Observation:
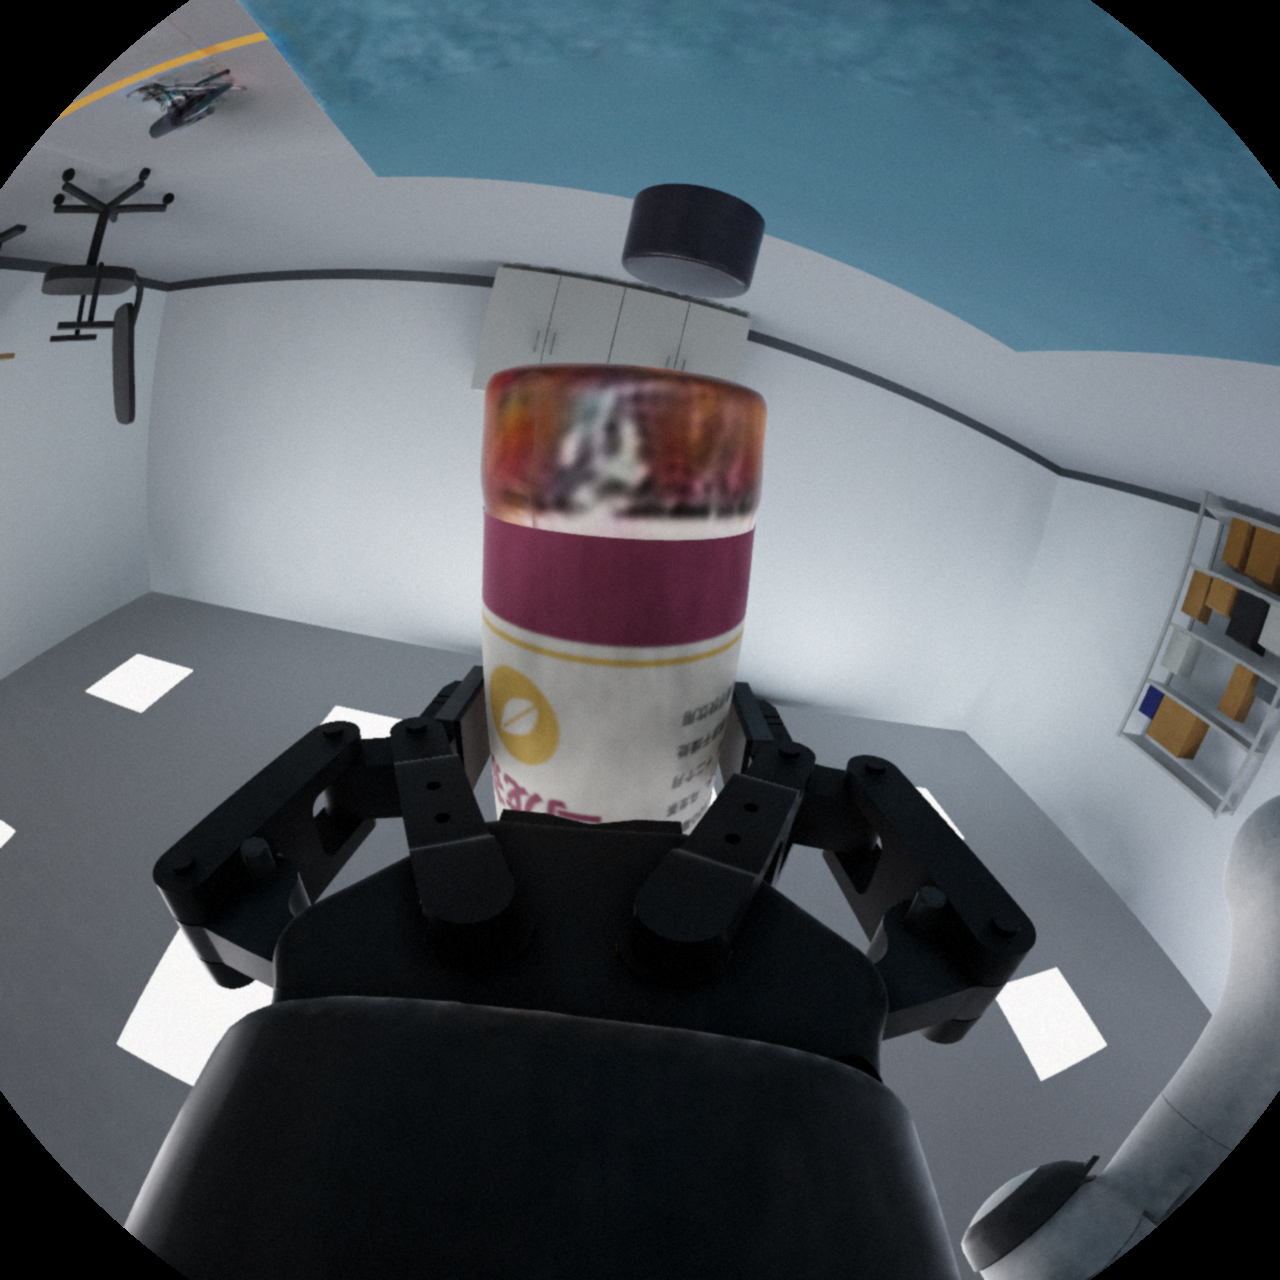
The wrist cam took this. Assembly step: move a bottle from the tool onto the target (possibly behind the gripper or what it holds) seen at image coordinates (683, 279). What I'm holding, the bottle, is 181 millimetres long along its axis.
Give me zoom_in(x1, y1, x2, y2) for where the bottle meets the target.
zoom_in(330, 140, 980, 790)
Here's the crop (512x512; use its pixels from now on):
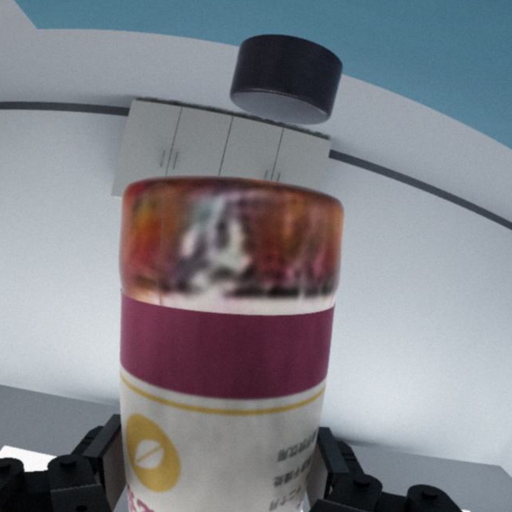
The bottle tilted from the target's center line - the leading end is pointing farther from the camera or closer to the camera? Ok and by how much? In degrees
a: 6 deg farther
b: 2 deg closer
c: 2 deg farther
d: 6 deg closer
b
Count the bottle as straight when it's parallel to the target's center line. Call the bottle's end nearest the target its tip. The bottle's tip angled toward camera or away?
toward
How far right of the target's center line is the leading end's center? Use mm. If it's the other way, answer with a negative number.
-8
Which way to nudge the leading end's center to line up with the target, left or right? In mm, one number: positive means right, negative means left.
8
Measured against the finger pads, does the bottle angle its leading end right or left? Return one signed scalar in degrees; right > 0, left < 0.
1
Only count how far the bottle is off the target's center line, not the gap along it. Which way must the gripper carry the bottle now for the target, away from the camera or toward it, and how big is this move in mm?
Away from the camera, 2 mm.
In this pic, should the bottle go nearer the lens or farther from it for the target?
Farther
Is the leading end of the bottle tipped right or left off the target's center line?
left
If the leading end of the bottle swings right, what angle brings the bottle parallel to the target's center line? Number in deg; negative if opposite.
8
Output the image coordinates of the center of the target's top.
(278, 110)
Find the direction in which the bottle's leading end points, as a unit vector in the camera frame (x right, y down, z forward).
[0.08, -0.91, -0.40]
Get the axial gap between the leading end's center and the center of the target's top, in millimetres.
26 mm
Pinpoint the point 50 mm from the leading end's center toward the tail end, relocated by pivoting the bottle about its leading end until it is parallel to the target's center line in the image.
(199, 347)
